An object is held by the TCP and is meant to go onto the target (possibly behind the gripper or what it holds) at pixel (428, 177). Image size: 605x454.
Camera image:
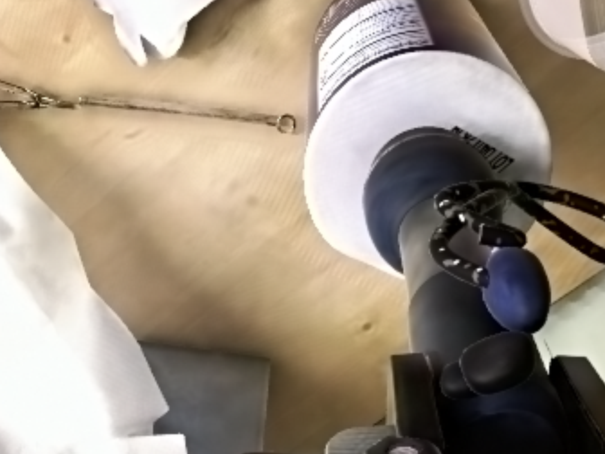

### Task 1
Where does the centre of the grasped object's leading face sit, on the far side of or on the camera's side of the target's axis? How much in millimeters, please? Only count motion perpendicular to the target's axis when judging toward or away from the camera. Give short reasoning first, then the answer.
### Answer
Leading end at (425, 182), target at (428, 177)
Gap along the axis ≈ 6.0 mm
Pushed straight on, it lands at (423, 175)
Its miss has a component of 2.8 px towards the camera
Scale that way ≈ 2.68 px/mm
Offset = 2.8 / 2.68 = 1.0 mm
Answer: 1.0 mm to the camera's side

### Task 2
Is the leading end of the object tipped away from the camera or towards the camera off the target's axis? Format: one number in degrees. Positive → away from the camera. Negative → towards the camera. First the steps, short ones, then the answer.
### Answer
Leading end at (425, 182)
50 mm back along its center line: (441, 239)
If it were straight, that would be at (444, 253)
The difference has a component of 14.7 px towards the camera
At about 3.07 px/mm, that's 14.7 / 3.07 = 4.8 mm
Its back end leans asin(4.8 / 50) = 6° that way, so its leading end points away from the camera
Answer: +6
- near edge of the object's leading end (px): (410, 128)
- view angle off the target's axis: 24°
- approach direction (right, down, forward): [-0.03, -0.53, 0.85]
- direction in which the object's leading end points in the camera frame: [0.00, -0.45, 0.89]
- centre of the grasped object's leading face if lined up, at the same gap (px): (430, 184)
